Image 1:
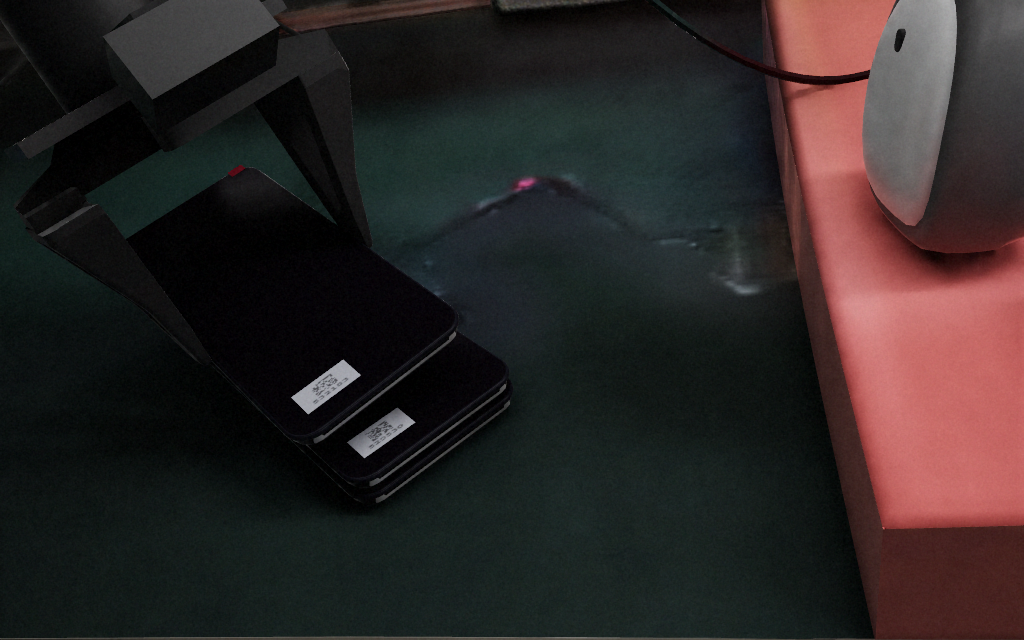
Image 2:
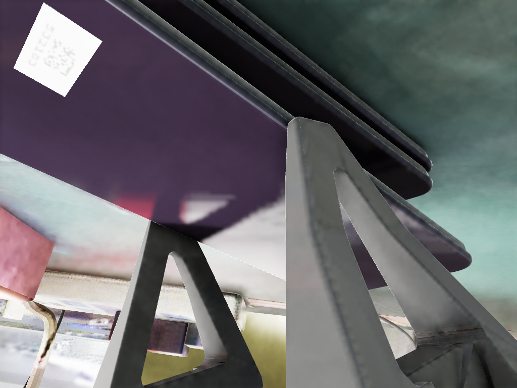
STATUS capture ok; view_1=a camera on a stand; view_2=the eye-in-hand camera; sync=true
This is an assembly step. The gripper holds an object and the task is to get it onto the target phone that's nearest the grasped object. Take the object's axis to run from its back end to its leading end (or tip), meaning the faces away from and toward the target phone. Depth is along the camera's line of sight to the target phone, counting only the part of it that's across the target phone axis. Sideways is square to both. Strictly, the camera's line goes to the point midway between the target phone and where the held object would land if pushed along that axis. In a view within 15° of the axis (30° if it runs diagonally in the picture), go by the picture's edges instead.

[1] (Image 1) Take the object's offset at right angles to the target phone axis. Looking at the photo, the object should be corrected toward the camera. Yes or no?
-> Yes
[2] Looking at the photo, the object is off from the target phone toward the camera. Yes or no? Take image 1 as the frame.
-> No
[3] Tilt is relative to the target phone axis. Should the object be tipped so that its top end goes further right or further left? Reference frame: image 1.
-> right
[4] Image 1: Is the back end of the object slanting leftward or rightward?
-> It slants leftward.
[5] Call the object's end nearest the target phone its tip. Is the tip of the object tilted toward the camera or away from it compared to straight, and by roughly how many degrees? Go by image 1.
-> Away from the camera, 4°
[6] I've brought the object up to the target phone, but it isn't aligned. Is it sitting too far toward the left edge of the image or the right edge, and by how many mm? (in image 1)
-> The left edge, 10.7 mm
